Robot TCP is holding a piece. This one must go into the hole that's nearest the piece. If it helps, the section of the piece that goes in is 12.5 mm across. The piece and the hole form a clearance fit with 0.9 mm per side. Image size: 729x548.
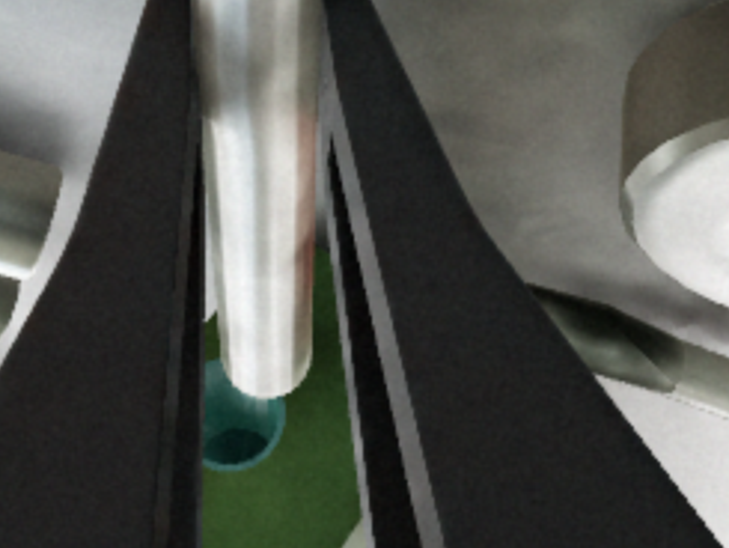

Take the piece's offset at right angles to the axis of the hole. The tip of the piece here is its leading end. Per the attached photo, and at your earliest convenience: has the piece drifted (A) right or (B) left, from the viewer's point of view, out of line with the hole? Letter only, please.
A

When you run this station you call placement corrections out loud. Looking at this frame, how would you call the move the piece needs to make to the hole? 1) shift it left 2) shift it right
1

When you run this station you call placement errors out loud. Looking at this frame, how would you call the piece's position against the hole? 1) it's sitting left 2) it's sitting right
2

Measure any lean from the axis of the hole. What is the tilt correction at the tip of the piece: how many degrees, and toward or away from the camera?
6° away from the camera

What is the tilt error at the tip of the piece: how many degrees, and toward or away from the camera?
6° toward the camera

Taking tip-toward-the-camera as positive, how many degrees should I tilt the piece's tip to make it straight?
-6 degrees

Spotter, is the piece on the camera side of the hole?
No

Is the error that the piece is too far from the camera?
Yes

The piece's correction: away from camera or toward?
Toward the camera.
